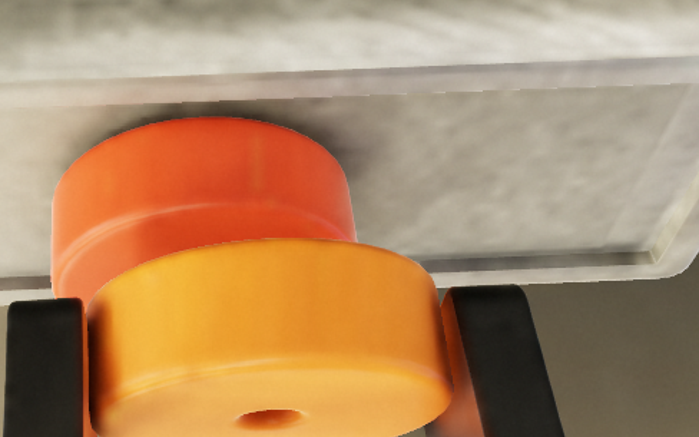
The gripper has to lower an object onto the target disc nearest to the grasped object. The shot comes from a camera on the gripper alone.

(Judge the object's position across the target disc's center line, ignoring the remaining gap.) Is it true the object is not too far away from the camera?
Yes
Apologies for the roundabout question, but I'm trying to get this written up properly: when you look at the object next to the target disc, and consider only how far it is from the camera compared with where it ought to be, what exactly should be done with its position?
Move it farther from the camera
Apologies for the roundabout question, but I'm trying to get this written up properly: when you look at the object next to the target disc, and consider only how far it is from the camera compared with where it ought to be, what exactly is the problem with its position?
It's too close to the camera
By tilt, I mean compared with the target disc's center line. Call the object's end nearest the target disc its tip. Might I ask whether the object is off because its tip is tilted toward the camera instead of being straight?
Yes
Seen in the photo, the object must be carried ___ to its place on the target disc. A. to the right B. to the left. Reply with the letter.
B
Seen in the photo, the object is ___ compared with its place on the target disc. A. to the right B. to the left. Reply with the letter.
A
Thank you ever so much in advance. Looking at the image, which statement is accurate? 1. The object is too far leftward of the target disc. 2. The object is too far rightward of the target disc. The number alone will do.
2
